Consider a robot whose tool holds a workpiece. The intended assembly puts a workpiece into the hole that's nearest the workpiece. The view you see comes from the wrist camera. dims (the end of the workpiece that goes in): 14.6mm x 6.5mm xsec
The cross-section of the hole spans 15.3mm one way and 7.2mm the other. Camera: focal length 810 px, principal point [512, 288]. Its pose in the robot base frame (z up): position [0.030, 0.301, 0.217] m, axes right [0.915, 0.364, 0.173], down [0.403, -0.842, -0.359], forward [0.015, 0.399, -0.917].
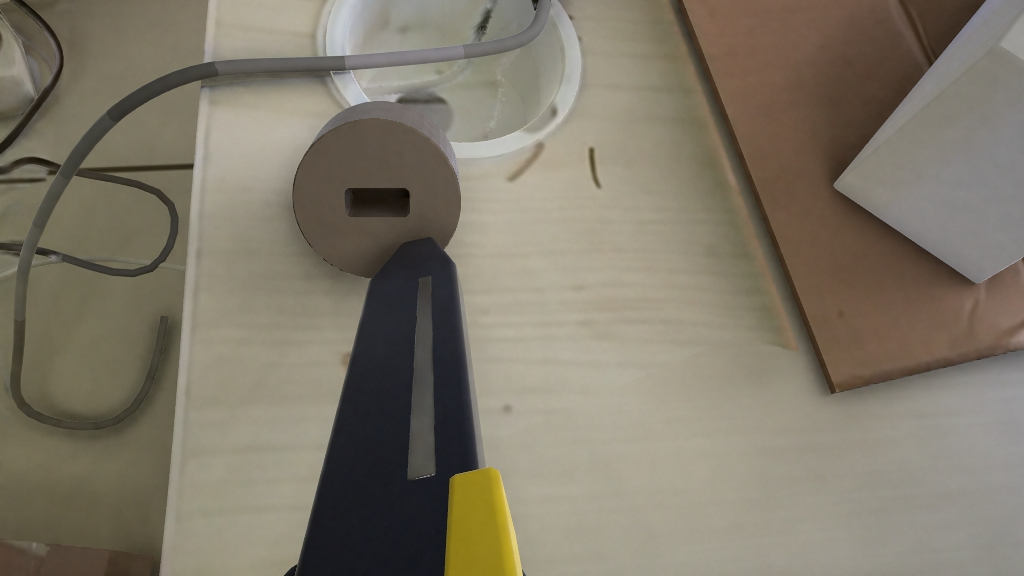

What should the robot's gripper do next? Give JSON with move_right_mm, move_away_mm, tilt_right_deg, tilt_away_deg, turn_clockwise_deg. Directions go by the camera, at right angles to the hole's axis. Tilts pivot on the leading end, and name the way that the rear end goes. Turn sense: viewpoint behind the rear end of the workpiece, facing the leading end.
{"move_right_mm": -11.0, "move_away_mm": -7.2, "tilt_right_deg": 0, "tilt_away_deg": -1, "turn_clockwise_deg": 13}

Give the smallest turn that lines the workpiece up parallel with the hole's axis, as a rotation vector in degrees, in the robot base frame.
[-1, -1, 0]

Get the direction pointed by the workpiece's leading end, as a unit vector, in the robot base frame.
[-0.23, 0.67, -0.71]

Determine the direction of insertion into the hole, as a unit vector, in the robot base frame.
[-0.22, 0.66, -0.72]
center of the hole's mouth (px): [377, 202]
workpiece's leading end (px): [418, 244]
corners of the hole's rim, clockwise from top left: [343, 187], [409, 188], [410, 217], [345, 217]
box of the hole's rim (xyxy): [343, 187, 410, 217]
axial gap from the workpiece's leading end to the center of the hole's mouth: 4.6 mm
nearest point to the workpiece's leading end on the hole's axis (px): [376, 208]
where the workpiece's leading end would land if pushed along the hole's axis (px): [418, 237]
